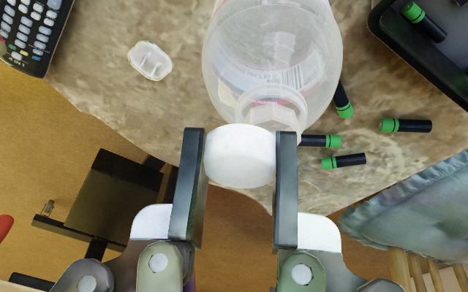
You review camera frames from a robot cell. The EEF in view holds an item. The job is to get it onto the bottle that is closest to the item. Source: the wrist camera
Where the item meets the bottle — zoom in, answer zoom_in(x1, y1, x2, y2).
zoom_in(150, 40, 330, 220)
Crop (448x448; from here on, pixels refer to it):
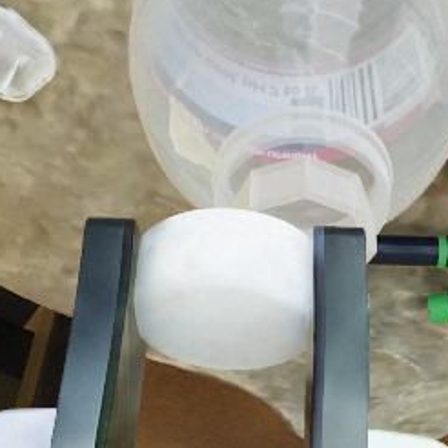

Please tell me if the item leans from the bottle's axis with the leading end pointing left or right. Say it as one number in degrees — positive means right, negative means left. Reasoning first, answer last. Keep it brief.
Leading end at x=228, y=264
10 mm back along its center line: x=224, y=325
If it were straight, that would be at x=224, y=317
The difference has a component of 0.6 px left
At about 7.39 px/mm, that's 0.6 / 7.39 = 0.1 mm
Its rear end leans asin(0.1 / 10) = 1° that way, so its leading end points right
=> 1

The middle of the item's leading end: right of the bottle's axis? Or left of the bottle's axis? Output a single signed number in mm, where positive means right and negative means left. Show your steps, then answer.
Leading end at x=228, y=264, bottle at x=300, y=247
Gap along the axis ≈ 3.1 mm
Pushed straight on, it lands at x=230, y=249
Its miss has a component of 70.5 px left
Scale that way ≈ 6.93 px/mm
Offset = 70.5 / 6.93 = 10.2 mm
=> -10.2

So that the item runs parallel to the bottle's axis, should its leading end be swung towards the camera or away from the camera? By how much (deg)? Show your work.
If it were straight, the item would be seen about 46° from end-on
It's seen about 57° from end-on
Its rear end leans 57 - 46 = 11° away from the camera, so its leading end points towards the camera
=> Away, 11°

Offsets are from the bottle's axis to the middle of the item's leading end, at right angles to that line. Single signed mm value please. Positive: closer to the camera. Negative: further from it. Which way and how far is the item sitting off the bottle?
-0.9

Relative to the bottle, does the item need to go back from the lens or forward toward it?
Forward toward the lens, 0.9 mm.

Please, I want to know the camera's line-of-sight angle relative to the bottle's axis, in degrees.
44°

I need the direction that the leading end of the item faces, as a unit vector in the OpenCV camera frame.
[0.08, -0.83, 0.55]
